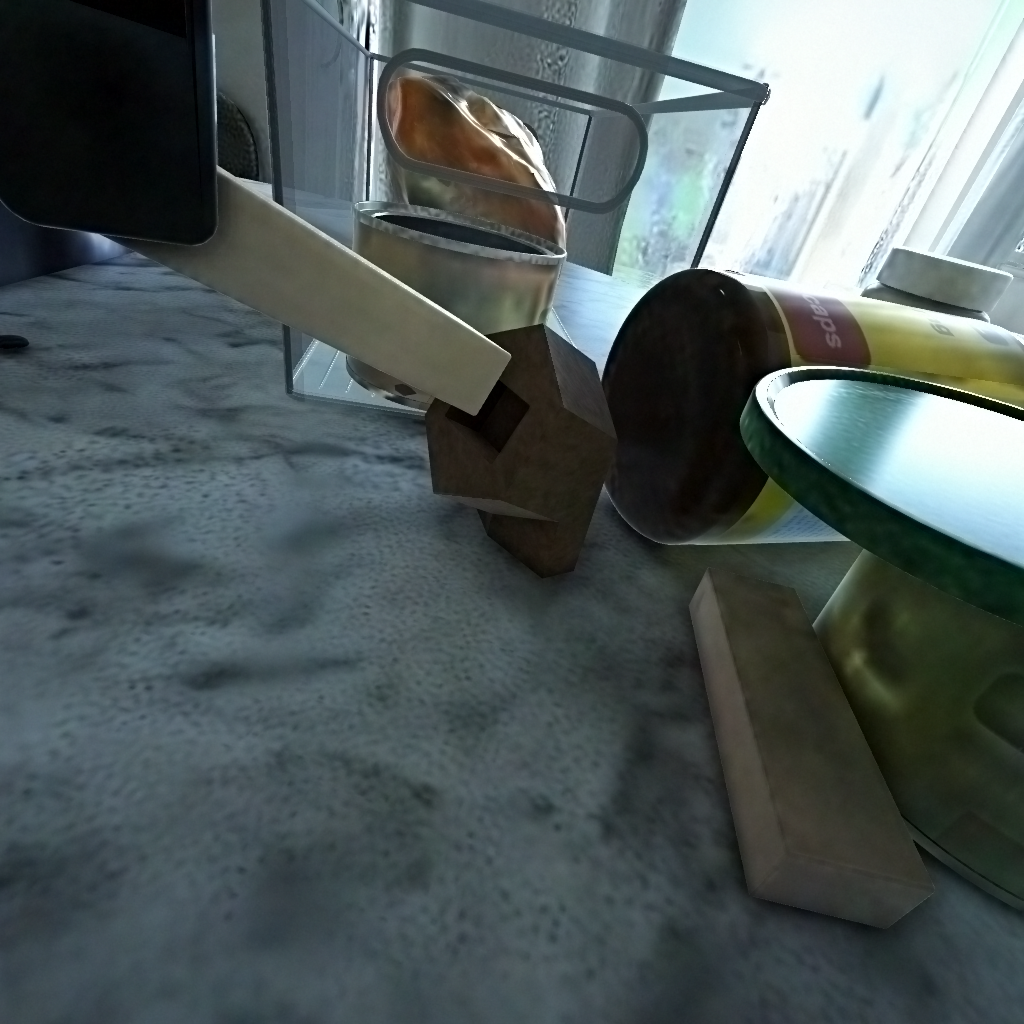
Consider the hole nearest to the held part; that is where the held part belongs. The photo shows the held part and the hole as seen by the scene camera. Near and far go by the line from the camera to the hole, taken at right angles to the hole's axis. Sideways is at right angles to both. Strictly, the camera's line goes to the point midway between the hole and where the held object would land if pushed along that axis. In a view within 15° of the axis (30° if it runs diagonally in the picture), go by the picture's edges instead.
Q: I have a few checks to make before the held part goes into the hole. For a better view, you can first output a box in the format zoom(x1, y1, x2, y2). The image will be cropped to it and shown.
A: zoom(210, 100, 750, 640)
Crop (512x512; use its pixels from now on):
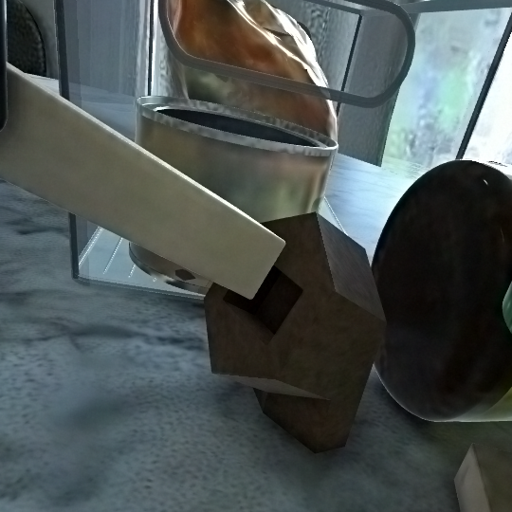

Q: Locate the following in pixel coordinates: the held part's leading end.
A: (244, 251)

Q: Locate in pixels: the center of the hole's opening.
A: (260, 295)

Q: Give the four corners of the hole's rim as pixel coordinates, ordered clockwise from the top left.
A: (253, 248), (304, 290), (266, 346), (222, 299)

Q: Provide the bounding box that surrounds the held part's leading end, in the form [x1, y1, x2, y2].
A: [207, 207, 288, 301]

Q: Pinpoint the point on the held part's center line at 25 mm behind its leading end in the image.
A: (152, 200)

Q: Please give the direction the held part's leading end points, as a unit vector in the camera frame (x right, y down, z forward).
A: [0.68, 0.23, 0.70]

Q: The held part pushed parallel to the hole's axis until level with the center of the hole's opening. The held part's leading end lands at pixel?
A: (290, 279)

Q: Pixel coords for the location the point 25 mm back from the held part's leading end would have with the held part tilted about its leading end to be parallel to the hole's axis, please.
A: (153, 199)

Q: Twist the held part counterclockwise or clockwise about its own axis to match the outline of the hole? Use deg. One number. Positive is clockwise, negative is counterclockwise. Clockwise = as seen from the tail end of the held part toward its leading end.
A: 1.2

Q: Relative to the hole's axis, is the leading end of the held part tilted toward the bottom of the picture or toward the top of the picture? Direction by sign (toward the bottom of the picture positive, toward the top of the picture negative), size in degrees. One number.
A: -0.6

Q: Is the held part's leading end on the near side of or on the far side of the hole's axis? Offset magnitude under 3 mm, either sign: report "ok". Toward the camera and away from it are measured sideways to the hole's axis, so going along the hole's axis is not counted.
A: near side

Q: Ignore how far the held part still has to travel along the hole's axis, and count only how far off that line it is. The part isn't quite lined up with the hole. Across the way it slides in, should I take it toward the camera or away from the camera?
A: away
